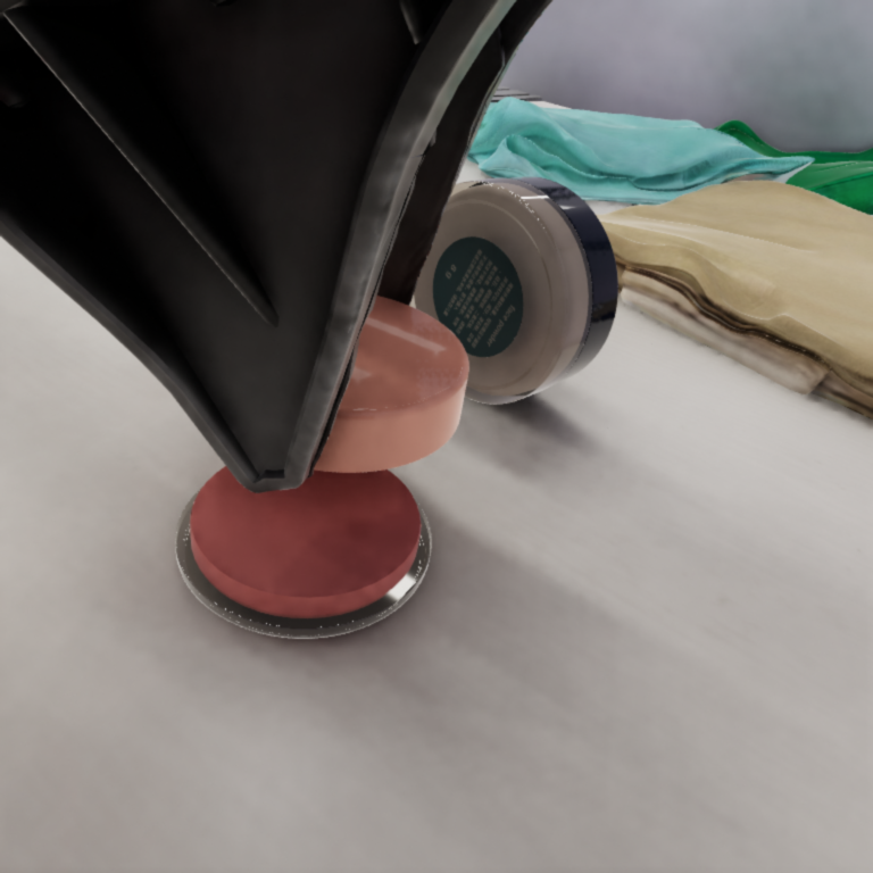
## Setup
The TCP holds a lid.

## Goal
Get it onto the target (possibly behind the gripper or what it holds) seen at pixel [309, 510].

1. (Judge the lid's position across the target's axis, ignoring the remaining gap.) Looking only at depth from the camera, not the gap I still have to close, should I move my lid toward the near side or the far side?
Toward the near side.
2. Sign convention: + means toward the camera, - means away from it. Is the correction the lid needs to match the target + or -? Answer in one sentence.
The correction is +.
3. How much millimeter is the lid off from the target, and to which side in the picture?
4.1 mm to the right
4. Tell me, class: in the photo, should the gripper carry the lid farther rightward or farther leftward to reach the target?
It should carry it farther leftward.
